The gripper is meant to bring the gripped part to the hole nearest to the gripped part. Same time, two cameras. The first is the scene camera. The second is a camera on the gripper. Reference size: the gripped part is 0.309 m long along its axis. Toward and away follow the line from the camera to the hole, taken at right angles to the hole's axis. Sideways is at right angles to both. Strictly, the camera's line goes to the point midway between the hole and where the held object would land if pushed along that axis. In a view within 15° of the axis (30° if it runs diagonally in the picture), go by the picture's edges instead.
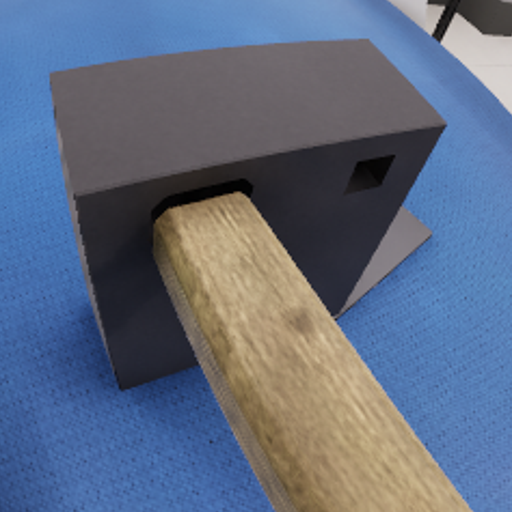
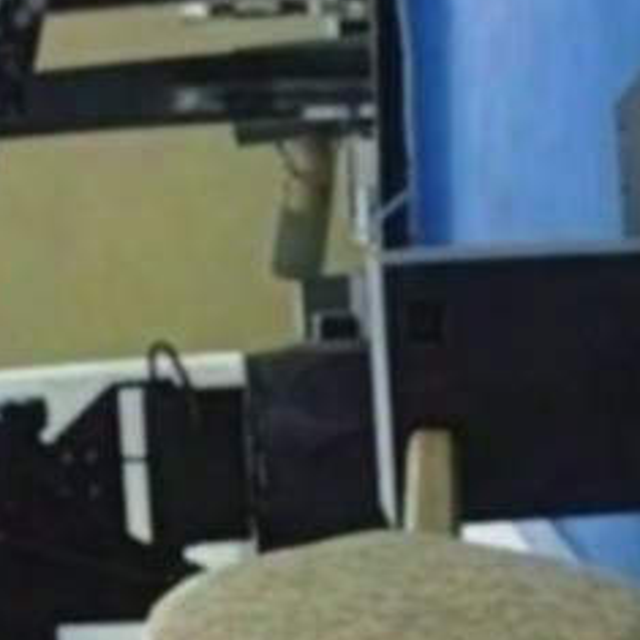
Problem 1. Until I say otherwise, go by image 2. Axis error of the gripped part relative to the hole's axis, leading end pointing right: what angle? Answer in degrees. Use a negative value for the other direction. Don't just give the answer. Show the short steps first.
Leading end at (436, 460)
50 mm back along its center line: (436, 513)
If it were straight, that would be at (467, 511)
The difference has a component of 27.7 px left
At about 4.39 px/mm, that's 27.7 / 4.39 = 6.3 mm
Its back end leans asin(6.3 / 50) = 7° that way, so its leading end points right
Answer: +7
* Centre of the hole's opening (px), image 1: (200, 214)
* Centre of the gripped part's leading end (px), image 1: (199, 223)
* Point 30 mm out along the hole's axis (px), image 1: (278, 371)
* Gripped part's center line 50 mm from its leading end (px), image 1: (364, 501)
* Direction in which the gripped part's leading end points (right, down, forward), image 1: [-0.51, -0.67, 0.54]
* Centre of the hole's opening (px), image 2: (434, 455)
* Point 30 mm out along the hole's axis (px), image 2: (452, 483)
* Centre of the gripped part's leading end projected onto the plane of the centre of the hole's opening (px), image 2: (435, 458)
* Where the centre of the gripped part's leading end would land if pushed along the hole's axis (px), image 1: (195, 215)

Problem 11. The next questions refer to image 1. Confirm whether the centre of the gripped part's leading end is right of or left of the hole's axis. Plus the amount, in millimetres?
Left, 0.8 mm

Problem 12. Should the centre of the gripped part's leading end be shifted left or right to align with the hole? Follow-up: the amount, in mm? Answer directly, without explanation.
Right, 0.8 mm
